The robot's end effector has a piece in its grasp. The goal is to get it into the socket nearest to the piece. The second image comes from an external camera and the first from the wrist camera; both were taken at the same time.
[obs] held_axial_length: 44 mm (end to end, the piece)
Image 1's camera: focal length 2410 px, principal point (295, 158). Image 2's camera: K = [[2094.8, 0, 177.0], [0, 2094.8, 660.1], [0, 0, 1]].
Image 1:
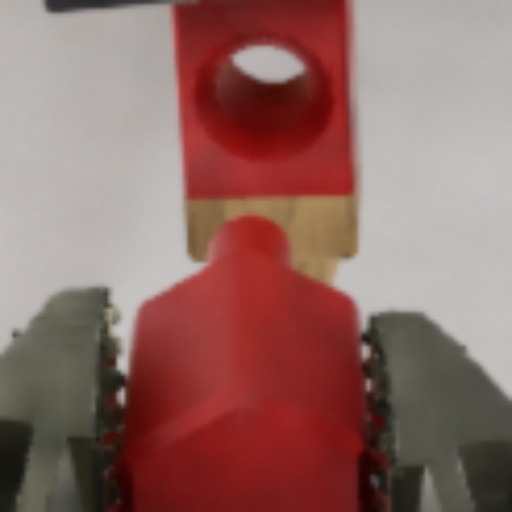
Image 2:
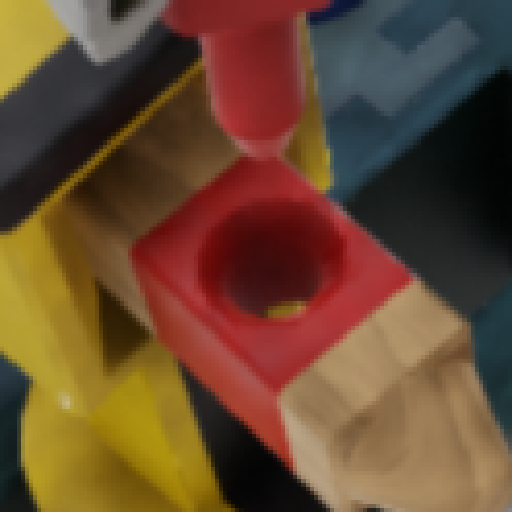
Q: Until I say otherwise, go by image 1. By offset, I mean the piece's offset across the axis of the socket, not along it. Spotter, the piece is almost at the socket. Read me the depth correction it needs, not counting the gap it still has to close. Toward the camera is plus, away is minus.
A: +3.1 mm

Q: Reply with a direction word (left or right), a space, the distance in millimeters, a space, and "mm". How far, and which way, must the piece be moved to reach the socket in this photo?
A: left 0.6 mm

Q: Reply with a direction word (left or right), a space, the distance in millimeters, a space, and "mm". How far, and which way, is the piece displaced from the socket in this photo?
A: right 0.6 mm

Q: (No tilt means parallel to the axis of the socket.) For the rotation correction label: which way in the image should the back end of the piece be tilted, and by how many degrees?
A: Left, 3.4°

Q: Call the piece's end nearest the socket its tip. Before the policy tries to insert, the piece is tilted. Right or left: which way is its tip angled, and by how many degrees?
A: Left, 3.4 degrees

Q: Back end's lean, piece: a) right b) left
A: a
